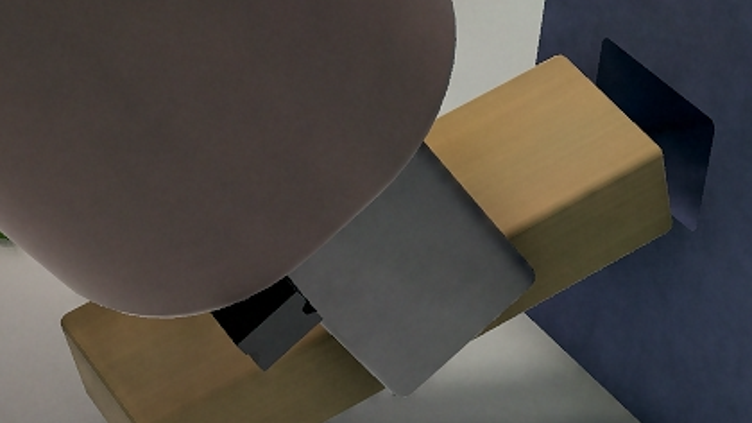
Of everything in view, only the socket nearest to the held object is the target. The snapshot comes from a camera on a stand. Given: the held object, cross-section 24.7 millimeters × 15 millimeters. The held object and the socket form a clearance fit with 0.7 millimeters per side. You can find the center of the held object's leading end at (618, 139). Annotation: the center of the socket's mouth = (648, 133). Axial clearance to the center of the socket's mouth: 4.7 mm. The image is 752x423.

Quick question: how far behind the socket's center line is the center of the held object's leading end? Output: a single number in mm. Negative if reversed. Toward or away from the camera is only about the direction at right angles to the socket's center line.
0.2

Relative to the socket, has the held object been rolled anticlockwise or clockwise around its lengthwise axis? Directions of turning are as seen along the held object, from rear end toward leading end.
Clockwise

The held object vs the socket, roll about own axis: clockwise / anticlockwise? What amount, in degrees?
Clockwise, 5°

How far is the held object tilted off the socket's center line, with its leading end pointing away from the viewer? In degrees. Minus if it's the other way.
-13

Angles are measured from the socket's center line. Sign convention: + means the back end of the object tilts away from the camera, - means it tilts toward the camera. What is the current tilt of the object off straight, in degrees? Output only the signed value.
+13

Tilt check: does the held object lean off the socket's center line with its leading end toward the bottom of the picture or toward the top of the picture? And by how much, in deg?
Up, 17°

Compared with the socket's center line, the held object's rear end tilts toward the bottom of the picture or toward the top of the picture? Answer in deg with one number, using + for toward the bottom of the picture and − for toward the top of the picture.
17

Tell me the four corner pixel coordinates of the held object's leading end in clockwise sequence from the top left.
(561, 48), (665, 148), (677, 231), (575, 130)

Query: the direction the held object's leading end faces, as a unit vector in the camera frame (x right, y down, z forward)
[0.84, -0.46, 0.28]

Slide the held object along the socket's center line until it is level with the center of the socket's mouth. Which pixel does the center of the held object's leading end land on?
(647, 133)

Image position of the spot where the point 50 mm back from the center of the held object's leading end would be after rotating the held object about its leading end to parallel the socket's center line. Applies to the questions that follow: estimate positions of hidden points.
(280, 201)
